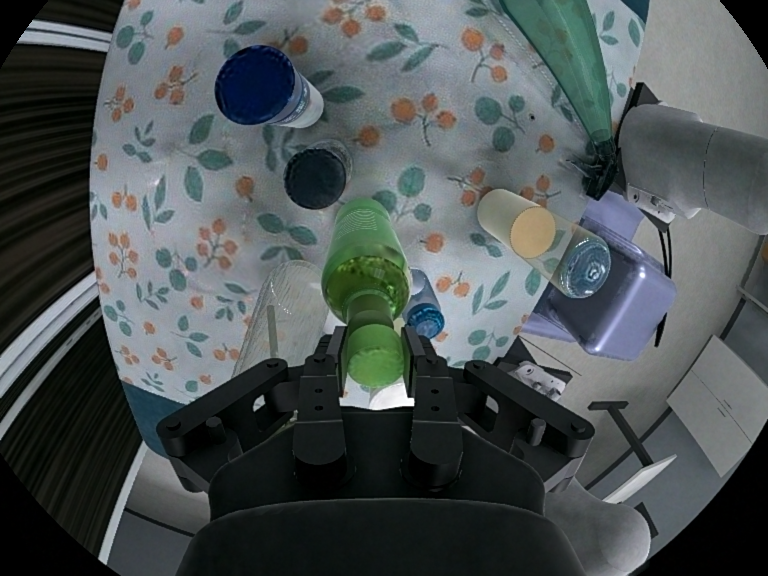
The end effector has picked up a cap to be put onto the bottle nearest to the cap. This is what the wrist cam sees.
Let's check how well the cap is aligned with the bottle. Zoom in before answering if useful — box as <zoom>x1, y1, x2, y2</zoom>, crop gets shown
<zoom>330, 280, 430, 380</zoom>
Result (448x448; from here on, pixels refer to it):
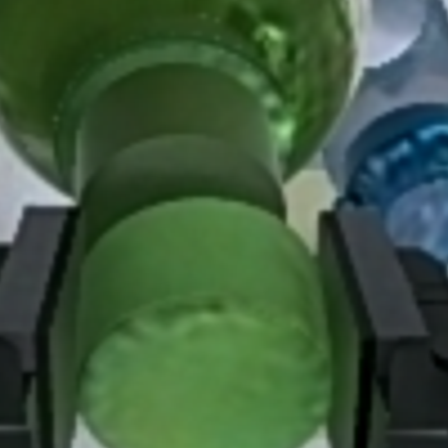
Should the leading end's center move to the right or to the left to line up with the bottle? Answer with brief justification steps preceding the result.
Leading end at [199, 295], bottle at [180, 224]
Gap along the axis ≈ 8.0 mm
Pushed straight on, it lands at [195, 254]
Its miss has a component of 12.6 px to the right
Scale that way ≈ 8.14 px/mm
Offset = 12.6 / 8.14 = 1.5 mm
So: left
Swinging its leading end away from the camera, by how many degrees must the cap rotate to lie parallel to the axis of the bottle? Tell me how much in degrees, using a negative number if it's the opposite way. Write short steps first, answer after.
Leading end at [199, 295]
10 mm back along its center line: [203, 351]
If it were straight, that would be at [204, 350]
The difference has a component of 1.1 px further from the camera
At about 6.5 px/mm, that's 1.1 / 6.5 = 0.2 mm
Its rear end leans asin(0.2 / 10) = 1° that way, so its leading end points nearer to the camera
So: +1
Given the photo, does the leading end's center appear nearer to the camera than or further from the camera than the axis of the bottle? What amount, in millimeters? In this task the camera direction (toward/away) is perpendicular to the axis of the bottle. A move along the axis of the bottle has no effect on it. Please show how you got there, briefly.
Leading end at [199, 295], bottle at [180, 224]
Gap along the axis ≈ 8.0 mm
Pushed straight on, it lands at [195, 254]
Its miss has a component of 30.6 px further from the camera
Scale that way ≈ 6.45 px/mm
Offset = 30.6 / 6.45 = 4.7 mm
So: further, 4.7 mm
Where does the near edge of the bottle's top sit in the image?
[173, 134]
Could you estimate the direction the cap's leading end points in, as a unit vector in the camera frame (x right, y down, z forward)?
[-0.06, -0.50, 0.87]
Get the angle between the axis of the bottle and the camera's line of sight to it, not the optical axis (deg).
37°
